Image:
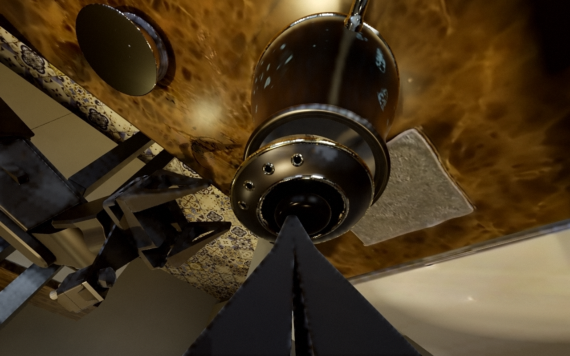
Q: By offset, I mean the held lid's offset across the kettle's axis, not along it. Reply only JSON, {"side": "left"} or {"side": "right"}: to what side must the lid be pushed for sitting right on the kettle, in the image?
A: {"side": "right"}
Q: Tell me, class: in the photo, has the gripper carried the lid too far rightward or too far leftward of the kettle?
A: It has carried it too far leftward.
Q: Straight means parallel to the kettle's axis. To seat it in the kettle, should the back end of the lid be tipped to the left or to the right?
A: left
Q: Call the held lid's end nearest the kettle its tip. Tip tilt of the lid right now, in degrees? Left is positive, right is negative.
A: +10°
